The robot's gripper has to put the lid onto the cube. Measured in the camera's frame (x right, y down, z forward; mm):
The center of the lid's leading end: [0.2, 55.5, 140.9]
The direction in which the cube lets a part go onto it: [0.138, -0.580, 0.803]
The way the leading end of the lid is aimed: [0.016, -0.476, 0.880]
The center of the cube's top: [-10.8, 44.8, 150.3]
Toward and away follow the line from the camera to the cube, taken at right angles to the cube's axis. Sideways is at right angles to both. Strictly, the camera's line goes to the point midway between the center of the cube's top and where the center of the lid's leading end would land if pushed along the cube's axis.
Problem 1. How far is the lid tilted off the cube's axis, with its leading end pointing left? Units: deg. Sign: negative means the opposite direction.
6
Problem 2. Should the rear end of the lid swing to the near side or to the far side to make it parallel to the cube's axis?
far side
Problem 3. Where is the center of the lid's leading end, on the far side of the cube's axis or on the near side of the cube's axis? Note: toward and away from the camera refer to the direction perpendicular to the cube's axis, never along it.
far side
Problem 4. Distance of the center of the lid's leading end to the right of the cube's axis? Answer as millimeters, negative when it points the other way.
13.1
